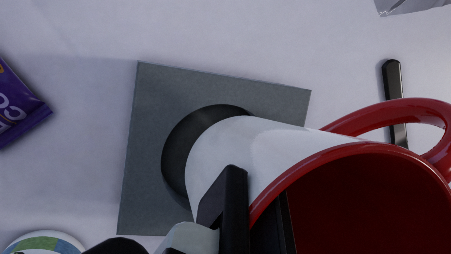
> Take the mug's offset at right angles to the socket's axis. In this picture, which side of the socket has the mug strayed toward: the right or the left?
It has strayed toward the right.
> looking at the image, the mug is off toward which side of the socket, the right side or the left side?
the right side
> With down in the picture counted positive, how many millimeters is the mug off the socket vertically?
3.6 mm
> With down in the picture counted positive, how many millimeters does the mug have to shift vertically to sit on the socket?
-3.6 mm
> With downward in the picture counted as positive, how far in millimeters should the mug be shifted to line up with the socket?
-3.6 mm
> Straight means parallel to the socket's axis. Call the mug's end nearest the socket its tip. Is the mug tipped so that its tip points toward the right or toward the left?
Its tip points toward the left.
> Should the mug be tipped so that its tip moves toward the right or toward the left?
Its tip should move toward the right.
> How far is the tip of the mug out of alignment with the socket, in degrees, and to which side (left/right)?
2 degrees, left
